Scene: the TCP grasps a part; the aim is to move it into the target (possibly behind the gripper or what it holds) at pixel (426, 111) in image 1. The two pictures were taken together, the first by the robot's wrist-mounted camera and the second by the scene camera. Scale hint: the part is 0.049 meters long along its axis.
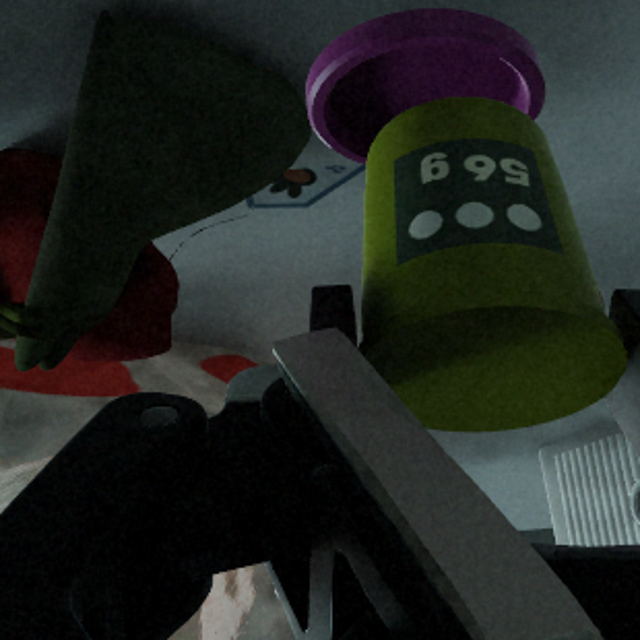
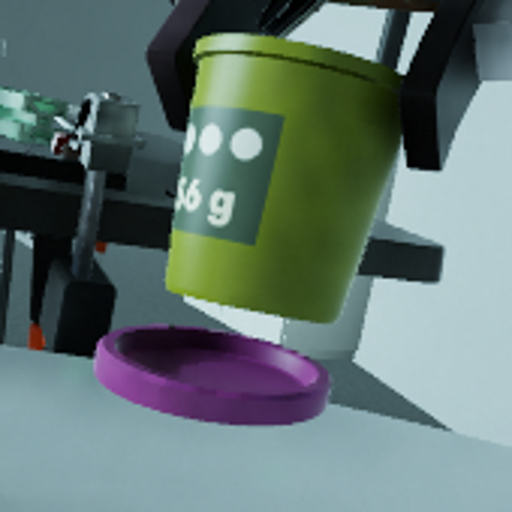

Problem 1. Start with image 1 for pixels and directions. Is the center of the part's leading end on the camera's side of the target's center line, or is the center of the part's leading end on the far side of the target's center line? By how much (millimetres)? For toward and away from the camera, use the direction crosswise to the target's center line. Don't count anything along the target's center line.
camera's side, 0.1 mm
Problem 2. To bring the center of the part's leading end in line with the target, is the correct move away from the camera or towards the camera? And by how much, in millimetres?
away, 0.1 mm
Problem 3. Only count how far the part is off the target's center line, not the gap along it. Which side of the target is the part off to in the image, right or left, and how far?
Right, 5.3 mm
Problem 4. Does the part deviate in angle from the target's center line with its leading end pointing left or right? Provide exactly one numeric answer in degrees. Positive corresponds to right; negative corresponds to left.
0
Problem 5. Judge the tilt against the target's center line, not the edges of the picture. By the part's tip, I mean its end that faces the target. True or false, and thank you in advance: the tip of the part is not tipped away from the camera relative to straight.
False
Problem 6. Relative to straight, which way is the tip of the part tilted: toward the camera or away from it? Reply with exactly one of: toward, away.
away
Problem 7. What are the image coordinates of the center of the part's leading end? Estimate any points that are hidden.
[457, 157]
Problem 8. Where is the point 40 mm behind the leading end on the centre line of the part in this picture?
[473, 329]
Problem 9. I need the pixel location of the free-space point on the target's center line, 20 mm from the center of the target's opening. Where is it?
[433, 193]
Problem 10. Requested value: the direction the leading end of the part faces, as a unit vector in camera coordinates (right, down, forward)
[-0.02, -0.81, 0.59]
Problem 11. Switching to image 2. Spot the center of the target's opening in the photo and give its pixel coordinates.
[217, 356]
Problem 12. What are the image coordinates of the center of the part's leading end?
[252, 305]
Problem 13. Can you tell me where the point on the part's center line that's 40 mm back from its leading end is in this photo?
[291, 115]
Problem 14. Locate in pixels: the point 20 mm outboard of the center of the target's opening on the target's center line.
[233, 264]
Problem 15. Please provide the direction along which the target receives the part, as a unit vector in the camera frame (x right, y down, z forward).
[-0.18, 0.96, 0.21]
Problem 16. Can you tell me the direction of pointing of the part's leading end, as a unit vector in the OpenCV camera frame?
[-0.20, 0.98, 0.08]
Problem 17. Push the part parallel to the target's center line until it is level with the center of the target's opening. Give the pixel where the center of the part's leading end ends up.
[242, 361]
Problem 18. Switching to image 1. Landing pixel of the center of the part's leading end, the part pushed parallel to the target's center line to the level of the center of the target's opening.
[451, 108]
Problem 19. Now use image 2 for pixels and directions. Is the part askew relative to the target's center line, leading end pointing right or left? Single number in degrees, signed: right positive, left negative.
-2
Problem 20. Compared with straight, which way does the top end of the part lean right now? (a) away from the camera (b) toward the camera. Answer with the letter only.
a
